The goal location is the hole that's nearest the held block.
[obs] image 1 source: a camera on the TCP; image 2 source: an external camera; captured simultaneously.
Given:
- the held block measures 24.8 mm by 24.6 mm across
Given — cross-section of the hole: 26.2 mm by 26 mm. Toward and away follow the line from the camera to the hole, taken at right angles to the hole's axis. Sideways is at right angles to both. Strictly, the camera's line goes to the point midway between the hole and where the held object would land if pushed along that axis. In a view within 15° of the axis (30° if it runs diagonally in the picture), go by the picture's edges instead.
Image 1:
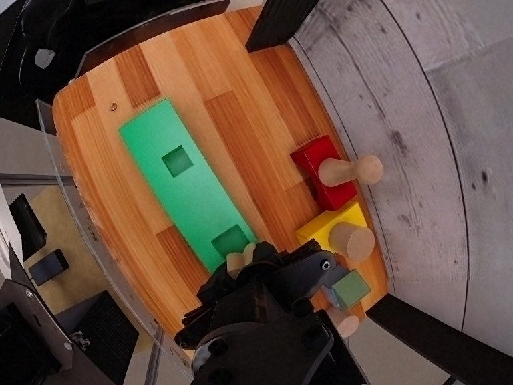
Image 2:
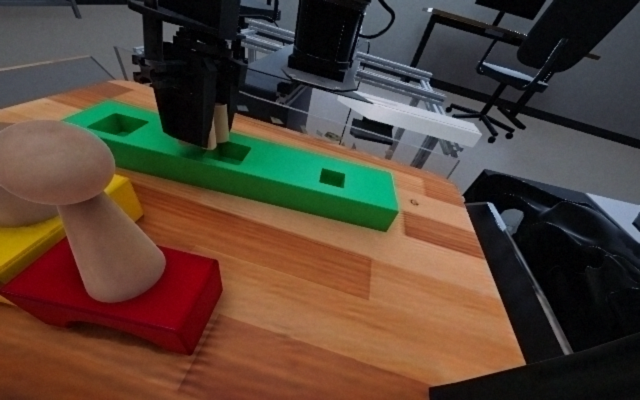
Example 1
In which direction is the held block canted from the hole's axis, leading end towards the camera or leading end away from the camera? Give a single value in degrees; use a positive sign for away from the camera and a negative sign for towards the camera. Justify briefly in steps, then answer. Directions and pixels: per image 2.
Leading end at (204, 142)
10 mm back along its center line: (202, 127)
If it were straight, that would be at (203, 128)
The difference has a component of 1.5 px away from the camera
At about 0.73 px/mm, that's 1.5 / 0.73 = 2.1 mm
Its back end leans asin(2.1 / 10) = 12° that way, so its leading end points towards the camera
Final answer: -12
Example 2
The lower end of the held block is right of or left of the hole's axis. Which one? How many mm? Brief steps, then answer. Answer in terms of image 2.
Leading end at (204, 142), hole at (228, 151)
Gap along the axis ≈ 4.9 mm
Pushed straight in, it lands at (205, 148)
Its miss has a component of 22.2 px left
Scale that way ≈ 1.52 px/mm
Offset = 22.2 / 1.52 = 14.6 mm
Final answer: Left, 14.6 mm
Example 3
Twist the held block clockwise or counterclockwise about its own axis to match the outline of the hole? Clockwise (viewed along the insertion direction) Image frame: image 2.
Counterclockwise
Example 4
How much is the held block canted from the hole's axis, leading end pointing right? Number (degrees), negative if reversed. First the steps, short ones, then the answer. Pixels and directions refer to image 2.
Leading end at (204, 142)
10 mm back along its center line: (202, 127)
If it were straight, that would be at (203, 128)
The difference has a component of 0.1 px left
At about 1.65 px/mm, that's 0.1 / 1.65 = 0.1 mm
Its back end leans asin(0.1 / 10) = 1° that way, so its leading end points right
Final answer: 1
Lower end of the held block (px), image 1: (247, 260)
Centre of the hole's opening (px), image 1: (232, 245)
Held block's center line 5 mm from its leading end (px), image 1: (247, 263)
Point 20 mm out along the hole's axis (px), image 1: (236, 252)
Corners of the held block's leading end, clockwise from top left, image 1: (225, 255), (253, 240), (267, 264), (240, 277)
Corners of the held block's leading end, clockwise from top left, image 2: (176, 144), (198, 134), (230, 140), (211, 150)
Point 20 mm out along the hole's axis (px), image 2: (226, 125)
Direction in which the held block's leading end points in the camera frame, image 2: [-0.13, 0.84, 0.52]
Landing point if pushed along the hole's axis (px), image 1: (245, 258)
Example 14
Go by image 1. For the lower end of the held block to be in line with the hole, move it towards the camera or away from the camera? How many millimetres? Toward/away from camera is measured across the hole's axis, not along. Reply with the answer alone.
Towards, 14.9 mm
